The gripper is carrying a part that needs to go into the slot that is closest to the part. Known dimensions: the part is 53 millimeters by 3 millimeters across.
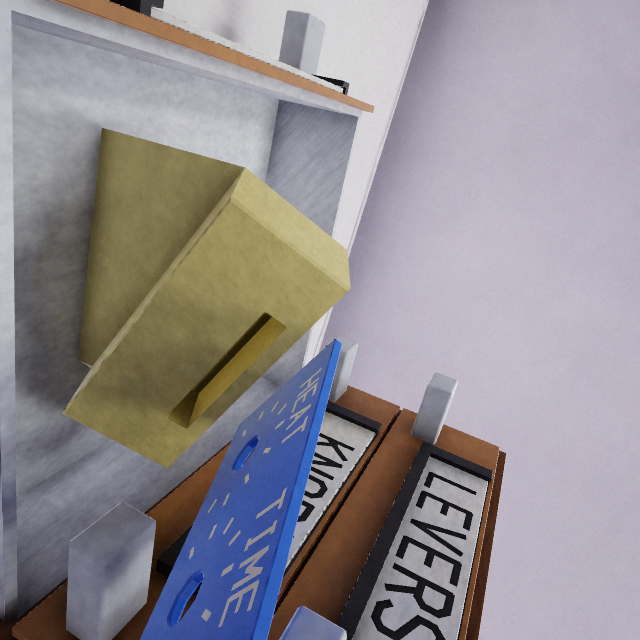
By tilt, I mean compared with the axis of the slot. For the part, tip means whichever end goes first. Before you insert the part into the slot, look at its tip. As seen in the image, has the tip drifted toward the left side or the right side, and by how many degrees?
The right side, 10 degrees
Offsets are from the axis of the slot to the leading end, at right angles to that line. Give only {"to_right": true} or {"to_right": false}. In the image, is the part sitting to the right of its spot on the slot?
{"to_right": true}
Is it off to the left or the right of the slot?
right
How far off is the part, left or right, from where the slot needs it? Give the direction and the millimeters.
22 mm right
